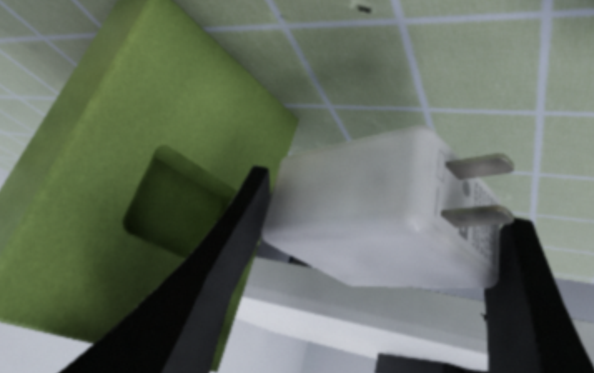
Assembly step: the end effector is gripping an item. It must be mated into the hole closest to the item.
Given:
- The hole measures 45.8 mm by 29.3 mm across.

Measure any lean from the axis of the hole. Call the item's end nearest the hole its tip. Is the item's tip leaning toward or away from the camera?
It's leaning away from the camera.
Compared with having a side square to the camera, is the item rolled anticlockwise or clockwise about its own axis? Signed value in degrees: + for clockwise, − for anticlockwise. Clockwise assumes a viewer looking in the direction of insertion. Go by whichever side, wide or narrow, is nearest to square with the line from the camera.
+26.1
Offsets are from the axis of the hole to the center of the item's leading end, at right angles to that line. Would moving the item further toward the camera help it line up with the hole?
Yes
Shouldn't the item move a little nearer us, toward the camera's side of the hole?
Yes
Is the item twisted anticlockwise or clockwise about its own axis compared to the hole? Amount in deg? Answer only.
Clockwise, 0.8 deg
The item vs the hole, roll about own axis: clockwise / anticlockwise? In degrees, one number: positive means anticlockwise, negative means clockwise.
-0.8
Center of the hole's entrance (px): [194, 212]
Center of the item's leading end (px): [314, 223]
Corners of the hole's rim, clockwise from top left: [160, 140], [251, 200], [224, 276], [118, 228]
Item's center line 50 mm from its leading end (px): [458, 209]
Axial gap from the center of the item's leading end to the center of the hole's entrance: 37.2 mm
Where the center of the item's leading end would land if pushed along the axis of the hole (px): [233, 219]
